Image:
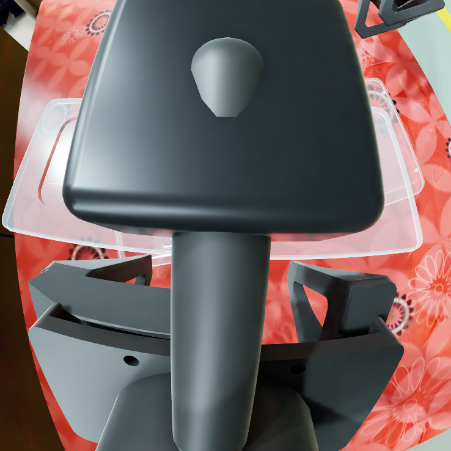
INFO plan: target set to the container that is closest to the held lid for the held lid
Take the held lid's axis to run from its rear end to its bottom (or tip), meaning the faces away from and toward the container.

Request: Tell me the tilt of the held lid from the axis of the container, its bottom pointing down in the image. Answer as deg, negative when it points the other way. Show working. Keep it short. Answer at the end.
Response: Bottom at (209, 168)
10 mm back along its center line: (208, 160)
If it were straight, that would be at (205, 164)
The difference has a component of 3.8 px up in the image
At about 1.54 px/mm, that's 3.8 / 1.54 = 2.5 mm
Its rear end leans asin(2.5 / 10) = 14° that way, so its bottom points down in the image
=> 14

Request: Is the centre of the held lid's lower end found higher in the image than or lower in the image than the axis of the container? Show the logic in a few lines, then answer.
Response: Bottom at (209, 168), container at (260, 170)
Gap along the axis ≈ 53.3 mm
Pushed straight on, it lands at (223, 185)
Its miss has a component of 12.7 px down in the image
Scale that way ≈ 1.18 px/mm
Offset = 12.7 / 1.18 = 10.8 mm
=> lower

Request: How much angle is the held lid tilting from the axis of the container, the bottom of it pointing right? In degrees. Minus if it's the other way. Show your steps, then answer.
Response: Bottom at (209, 168)
10 mm back along its center line: (208, 160)
If it were straight, that would be at (205, 164)
The difference has a component of 2.8 px right
At about 1.57 px/mm, that's 2.8 / 1.57 = 1.8 mm
Its rear end leans asin(1.8 / 10) = 10° that way, so its bottom points left
=> -10

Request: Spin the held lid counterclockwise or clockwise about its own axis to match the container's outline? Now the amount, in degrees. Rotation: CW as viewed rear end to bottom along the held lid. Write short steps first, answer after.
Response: Across its bottom, its midline runs from (27, 159) to (402, 173)
Matched to the container, that would run from (17, 199) to (387, 136)
So it's rolled about 14° clockwise
=> 14° counterclockwise
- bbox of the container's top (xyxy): [105, 75, 428, 270]
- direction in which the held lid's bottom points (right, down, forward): [0.03, 0.54, 0.84]
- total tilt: 18°
